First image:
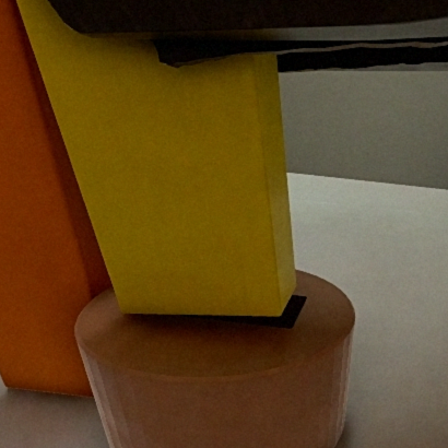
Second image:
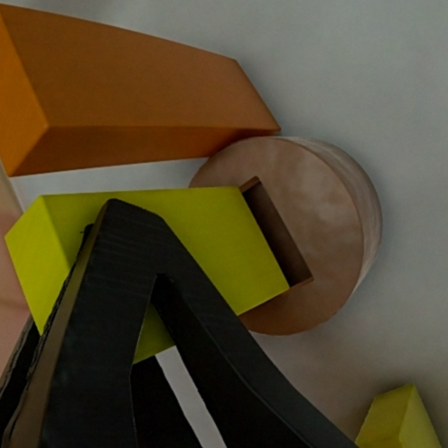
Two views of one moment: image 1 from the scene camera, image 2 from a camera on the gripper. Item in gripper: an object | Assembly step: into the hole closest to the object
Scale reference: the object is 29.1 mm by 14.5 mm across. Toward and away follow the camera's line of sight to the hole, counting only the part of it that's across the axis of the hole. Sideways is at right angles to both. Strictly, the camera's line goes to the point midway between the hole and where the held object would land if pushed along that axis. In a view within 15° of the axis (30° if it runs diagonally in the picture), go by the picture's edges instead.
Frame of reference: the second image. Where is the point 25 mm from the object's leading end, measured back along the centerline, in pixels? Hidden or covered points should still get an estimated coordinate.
(183,264)
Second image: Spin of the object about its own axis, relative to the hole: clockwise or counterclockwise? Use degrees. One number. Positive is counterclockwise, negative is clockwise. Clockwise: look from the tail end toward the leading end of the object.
1
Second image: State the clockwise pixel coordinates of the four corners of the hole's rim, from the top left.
(213,204), (256,174), (315,280), (266,303)
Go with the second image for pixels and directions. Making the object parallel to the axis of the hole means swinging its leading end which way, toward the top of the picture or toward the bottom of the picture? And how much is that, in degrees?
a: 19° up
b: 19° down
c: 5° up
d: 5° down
c
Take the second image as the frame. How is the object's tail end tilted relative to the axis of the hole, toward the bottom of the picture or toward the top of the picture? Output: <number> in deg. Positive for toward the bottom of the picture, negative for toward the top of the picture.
-5
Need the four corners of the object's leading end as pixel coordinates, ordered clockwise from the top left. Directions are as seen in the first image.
(120,314), (161,284), (297,286), (281,317)
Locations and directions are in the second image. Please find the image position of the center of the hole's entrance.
(262,240)
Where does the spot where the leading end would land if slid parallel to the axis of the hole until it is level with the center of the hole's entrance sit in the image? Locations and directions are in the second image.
(247,246)
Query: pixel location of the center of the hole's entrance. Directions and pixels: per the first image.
(228,303)
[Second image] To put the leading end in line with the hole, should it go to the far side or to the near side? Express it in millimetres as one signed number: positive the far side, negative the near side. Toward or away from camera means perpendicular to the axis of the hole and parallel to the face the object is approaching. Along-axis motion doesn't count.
-4.6
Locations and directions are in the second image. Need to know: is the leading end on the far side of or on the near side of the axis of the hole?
Far side
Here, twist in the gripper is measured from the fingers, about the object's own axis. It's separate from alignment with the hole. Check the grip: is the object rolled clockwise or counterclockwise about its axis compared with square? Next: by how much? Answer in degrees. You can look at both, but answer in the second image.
6° clockwise
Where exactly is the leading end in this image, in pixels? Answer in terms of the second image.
(243,248)
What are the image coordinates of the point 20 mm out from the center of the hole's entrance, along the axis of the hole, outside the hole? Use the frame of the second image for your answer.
(224,259)
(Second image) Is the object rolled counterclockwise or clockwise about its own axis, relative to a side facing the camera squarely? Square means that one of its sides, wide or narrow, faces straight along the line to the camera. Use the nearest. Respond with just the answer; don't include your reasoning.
Counterclockwise
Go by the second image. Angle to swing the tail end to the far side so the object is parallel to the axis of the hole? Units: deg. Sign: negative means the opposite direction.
-1
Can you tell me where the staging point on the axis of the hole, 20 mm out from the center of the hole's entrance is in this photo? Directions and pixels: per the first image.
(220,203)
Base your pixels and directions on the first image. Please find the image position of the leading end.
(215,299)
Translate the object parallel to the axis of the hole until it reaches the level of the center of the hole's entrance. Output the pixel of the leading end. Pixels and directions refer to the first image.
(216,312)
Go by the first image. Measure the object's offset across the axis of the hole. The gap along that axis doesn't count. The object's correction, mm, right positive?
2.4 mm
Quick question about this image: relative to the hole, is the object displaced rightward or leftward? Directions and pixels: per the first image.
It's displaced leftward.
